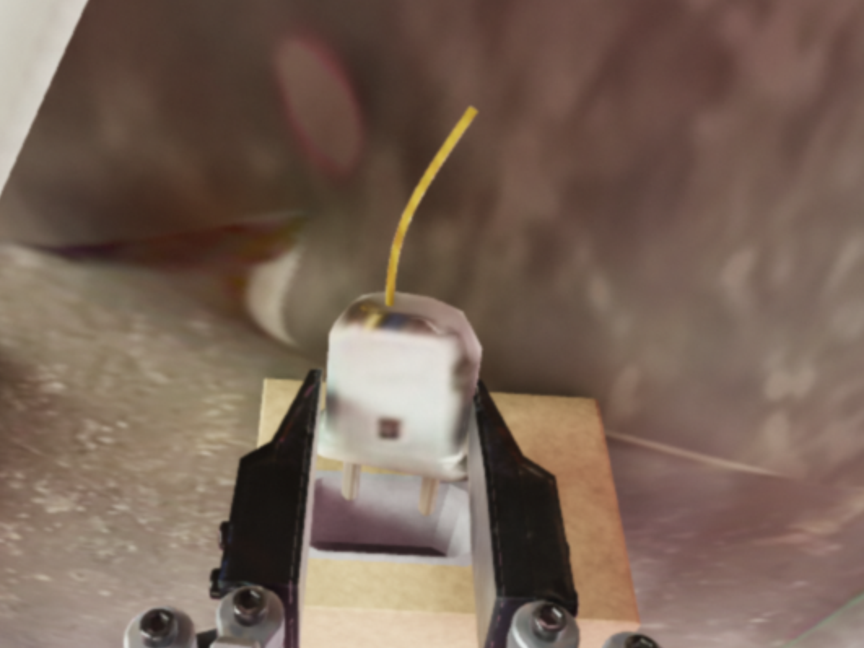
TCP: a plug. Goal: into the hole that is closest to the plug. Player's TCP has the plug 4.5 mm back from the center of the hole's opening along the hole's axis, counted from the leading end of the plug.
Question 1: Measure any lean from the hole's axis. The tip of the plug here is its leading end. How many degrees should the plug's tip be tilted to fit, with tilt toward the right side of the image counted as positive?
-4°
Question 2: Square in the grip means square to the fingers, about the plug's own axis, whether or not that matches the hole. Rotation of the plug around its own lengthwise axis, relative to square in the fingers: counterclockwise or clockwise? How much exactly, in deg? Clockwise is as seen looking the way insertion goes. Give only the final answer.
11 degrees clockwise
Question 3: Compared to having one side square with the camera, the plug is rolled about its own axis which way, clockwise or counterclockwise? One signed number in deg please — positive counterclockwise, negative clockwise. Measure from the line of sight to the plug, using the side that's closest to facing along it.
-7
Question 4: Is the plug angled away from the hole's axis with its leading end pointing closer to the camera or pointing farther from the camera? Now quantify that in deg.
15 degrees closer
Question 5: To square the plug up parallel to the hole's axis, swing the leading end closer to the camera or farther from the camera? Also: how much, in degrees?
15 degrees farther
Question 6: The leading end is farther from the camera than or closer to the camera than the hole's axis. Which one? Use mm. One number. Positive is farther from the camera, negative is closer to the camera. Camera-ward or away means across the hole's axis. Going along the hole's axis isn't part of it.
0.2
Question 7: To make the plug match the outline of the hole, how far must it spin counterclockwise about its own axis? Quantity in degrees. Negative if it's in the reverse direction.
13
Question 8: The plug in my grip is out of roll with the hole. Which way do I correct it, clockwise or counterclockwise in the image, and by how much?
Counterclockwise, by 13°.
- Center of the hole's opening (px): [386, 516]
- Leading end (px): [387, 505]
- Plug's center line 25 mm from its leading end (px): [397, 418]
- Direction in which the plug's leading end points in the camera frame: [-0.06, 0.81, 0.58]
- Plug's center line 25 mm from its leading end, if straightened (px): [400, 442]
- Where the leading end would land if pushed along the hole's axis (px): [385, 515]
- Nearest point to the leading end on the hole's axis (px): [388, 506]
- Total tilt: 16 degrees
